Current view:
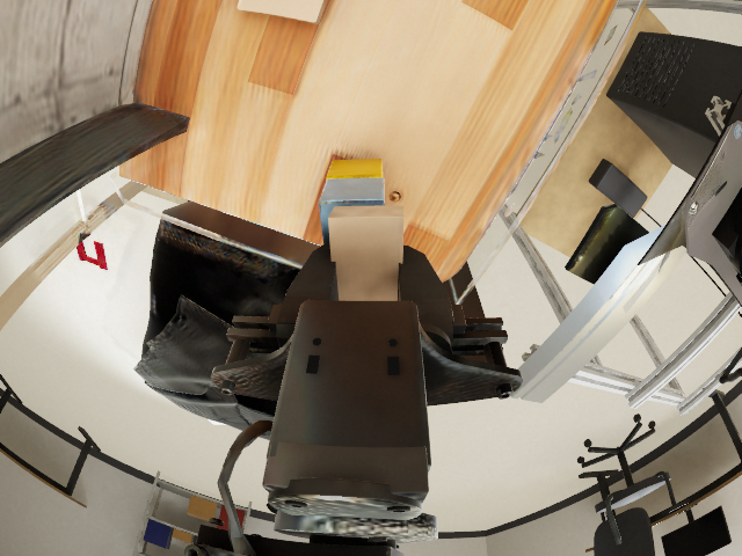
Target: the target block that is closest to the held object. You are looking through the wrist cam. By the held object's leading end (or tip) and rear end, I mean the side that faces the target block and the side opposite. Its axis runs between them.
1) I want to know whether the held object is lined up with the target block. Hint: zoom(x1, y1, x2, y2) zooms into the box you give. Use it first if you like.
zoom(270, 160, 470, 360)
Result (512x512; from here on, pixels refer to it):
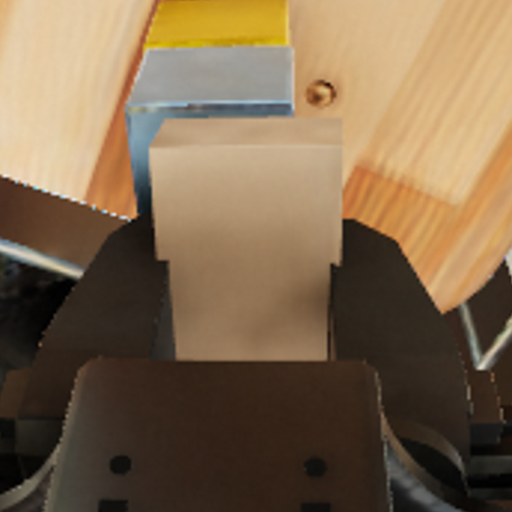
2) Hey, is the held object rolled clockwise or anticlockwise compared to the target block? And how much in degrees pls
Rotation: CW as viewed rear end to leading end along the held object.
1° clockwise
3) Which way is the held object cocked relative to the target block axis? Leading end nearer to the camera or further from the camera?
further
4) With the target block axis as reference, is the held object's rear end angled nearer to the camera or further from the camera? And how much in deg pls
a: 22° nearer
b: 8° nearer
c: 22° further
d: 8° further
b
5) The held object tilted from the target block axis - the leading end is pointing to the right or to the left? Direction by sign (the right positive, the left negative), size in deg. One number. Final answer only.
1
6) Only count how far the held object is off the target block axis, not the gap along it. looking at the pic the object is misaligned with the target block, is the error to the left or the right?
to the right
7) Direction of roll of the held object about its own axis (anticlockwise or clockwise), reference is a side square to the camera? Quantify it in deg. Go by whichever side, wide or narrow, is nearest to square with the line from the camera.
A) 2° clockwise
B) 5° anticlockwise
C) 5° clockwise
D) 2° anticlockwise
B
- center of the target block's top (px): [217, 252]
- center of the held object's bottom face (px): [256, 277]
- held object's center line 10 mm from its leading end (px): [254, 305]
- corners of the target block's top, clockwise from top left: [120, 106], [294, 101], [298, 373], [157, 373]
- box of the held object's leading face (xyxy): [164, 116, 343, 412]
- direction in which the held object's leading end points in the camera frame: [0.04, -0.50, 0.87]
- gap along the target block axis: 7.0 mm
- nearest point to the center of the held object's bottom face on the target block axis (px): [215, 274]
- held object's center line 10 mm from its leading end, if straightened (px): [254, 312]
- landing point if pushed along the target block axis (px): [257, 255]
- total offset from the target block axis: 7.3 mm
